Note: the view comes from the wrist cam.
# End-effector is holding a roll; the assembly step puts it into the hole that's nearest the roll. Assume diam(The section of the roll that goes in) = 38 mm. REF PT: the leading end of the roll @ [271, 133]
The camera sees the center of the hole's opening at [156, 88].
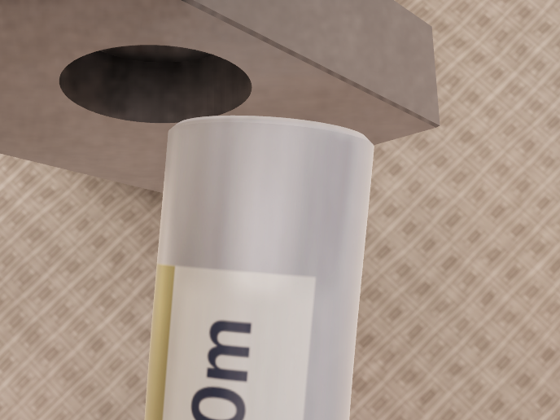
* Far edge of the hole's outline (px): [163, 123]
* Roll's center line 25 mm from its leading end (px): [261, 269]
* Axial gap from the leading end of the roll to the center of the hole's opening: 15 mm
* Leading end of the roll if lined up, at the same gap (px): [156, 158]
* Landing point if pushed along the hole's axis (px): [269, 57]

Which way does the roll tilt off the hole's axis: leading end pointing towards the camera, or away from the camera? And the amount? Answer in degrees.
11 deg towards

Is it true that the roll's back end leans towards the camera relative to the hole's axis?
No

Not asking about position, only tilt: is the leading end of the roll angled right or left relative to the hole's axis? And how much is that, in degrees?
5 deg right

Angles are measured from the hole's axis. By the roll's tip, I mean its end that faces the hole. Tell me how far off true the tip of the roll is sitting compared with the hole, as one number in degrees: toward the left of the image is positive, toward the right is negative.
-5°

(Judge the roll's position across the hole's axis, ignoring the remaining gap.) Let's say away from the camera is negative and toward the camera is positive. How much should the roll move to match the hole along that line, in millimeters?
-14 mm

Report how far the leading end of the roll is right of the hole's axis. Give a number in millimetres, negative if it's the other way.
22

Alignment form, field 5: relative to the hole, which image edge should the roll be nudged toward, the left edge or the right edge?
Left edge
